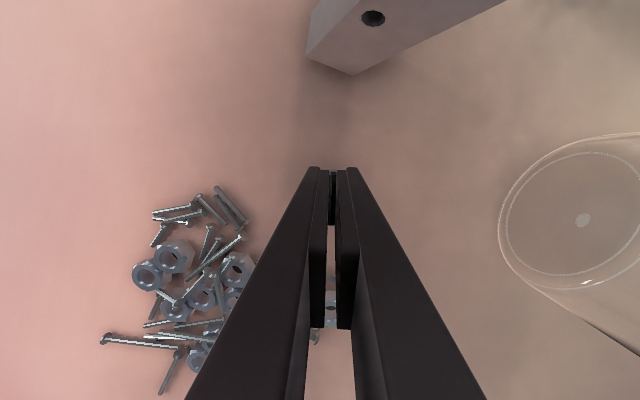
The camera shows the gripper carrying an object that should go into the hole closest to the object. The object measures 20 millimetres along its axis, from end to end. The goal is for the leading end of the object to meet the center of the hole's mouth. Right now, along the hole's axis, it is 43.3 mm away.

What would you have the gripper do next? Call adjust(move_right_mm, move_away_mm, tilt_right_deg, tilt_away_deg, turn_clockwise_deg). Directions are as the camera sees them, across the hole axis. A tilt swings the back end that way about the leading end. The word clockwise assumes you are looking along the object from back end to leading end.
adjust(3.1, -5.2, -10, 10, 0)
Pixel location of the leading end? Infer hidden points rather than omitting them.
(332,168)
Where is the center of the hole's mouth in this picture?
(373,19)
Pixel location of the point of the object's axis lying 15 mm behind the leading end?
(331,210)
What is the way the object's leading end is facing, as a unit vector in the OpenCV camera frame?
[0.03, -1.00, -0.04]
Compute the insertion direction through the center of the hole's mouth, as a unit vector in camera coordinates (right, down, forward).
[0.18, -0.96, -0.22]
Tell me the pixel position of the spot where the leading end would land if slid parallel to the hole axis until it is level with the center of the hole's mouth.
(360,28)
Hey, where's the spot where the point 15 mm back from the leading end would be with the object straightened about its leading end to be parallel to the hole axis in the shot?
(325,208)
